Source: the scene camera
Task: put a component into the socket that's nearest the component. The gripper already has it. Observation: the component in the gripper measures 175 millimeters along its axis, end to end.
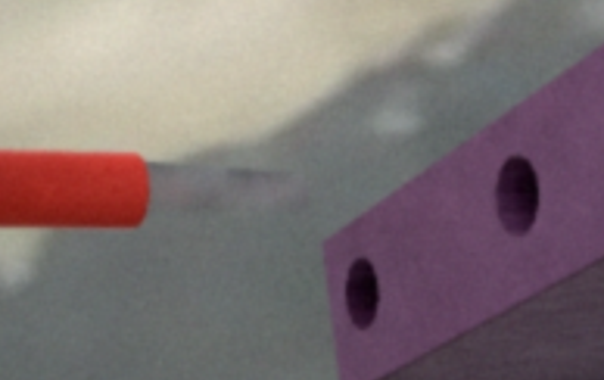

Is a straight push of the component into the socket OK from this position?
Not yet. Move the component 1.7 mm away from the camera. Then slide it straight in.
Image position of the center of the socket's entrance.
(516, 195)
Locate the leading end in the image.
(301, 193)
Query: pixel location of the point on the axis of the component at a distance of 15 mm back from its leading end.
(126, 190)
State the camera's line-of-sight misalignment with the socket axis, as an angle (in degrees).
59°
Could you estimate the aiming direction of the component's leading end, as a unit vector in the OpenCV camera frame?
[0.91, 0.05, 0.42]
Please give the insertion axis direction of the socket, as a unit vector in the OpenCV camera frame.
[0.90, 0.05, 0.44]
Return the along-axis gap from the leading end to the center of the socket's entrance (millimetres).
21.5 mm
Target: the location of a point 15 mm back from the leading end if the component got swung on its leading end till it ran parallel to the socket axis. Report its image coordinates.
(127, 191)
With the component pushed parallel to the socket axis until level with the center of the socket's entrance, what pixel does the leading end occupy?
(527, 196)
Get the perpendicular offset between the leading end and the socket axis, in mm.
1.7 mm
